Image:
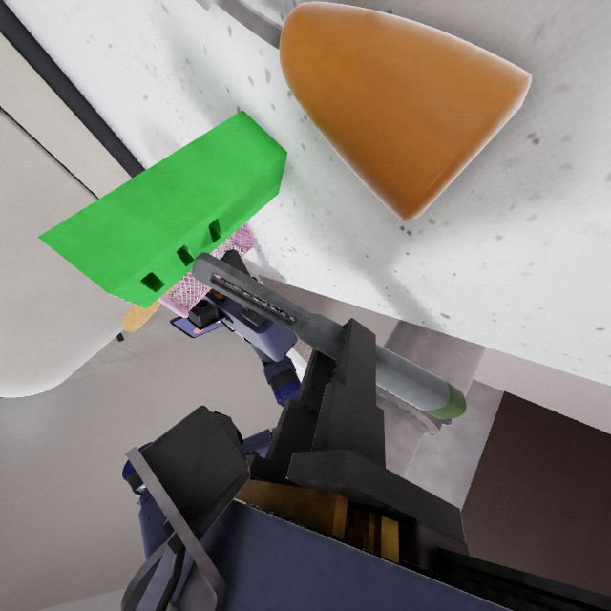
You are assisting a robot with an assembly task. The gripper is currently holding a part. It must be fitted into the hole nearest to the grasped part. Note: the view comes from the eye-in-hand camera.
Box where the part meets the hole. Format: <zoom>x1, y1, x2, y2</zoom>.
<zoom>150, 230, 330, 410</zoom>
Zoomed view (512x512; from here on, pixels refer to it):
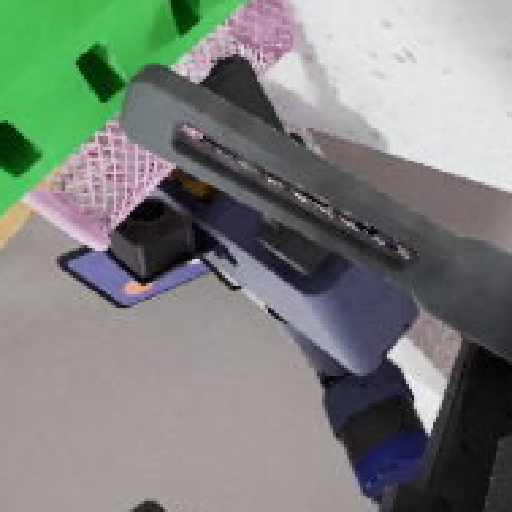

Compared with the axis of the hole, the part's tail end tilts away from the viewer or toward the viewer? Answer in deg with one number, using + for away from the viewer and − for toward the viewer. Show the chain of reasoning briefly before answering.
If it were straight, the part would be seen about 68° from end-on
It's seen about 77° from end-on
Its tail end leans 77 - 68 = 9° away from the viewer, so its leading end points toward the viewer
So: 9

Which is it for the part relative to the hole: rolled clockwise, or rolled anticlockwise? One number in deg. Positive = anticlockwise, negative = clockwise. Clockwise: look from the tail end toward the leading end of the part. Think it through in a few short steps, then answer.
Across its leading end, its midline runs from [119, 103] to [136, 84]
Matched to the hole, that would run from [119, 107] to [137, 81]
So it's rolled about 26° clockwise
So: -26

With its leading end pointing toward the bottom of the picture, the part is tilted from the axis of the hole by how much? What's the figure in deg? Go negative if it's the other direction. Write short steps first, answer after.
Leading end at [128, 94]
50 mm back along its center line: [399, 245]
If it were straight, that would be at [371, 300]
The difference has a component of 62.2 px toward the top of the picture
At about 5.9 px/mm, that's 62.2 / 5.9 = 10.5 mm
Its tail end leans asin(10.5 / 50) = 12° that way, so its leading end points toward the bottom of the picture
So: 12

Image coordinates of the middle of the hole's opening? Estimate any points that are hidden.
[103, 73]

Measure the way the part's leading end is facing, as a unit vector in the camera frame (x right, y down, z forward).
[-0.83, -0.49, -0.27]

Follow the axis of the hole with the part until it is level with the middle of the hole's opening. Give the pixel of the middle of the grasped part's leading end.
[103, 73]

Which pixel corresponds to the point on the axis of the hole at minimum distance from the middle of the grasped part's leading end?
[128, 94]
